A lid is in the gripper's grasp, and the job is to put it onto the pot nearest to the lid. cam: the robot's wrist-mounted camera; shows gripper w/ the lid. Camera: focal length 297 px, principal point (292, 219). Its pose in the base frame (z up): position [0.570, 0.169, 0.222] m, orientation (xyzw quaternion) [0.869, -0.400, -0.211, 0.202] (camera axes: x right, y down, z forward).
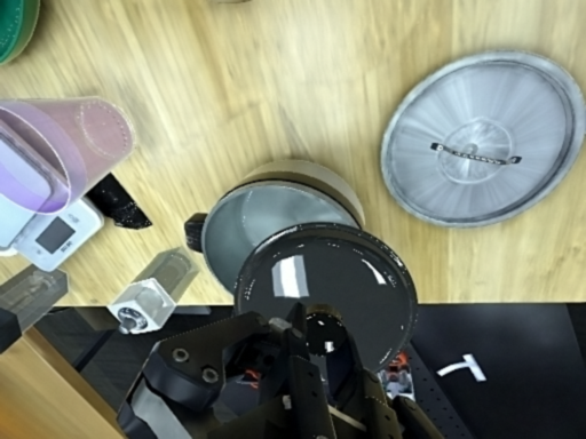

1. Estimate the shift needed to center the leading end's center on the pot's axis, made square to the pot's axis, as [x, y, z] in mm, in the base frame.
[-8.0, 35.9, 0.0]
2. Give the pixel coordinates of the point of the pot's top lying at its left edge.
(200, 241)
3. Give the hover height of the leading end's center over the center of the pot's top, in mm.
22
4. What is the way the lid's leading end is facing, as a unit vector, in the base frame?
[-0.26, -0.11, -0.96]
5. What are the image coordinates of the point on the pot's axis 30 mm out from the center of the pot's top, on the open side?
(269, 293)
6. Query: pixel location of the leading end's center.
(322, 308)
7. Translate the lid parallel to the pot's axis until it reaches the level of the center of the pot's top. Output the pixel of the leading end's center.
(325, 285)
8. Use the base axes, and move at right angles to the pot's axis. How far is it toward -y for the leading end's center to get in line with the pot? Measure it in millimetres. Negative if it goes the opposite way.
-36
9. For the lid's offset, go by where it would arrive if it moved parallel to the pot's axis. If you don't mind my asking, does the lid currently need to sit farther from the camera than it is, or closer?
closer
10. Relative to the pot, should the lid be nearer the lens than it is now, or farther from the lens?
Nearer
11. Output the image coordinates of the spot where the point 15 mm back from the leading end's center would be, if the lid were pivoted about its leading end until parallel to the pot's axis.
(319, 326)
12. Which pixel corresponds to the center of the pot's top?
(281, 263)
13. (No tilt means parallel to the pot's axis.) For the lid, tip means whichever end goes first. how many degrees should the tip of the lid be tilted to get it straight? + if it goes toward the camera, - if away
+17°
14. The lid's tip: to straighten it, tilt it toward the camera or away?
Toward, by 17°.
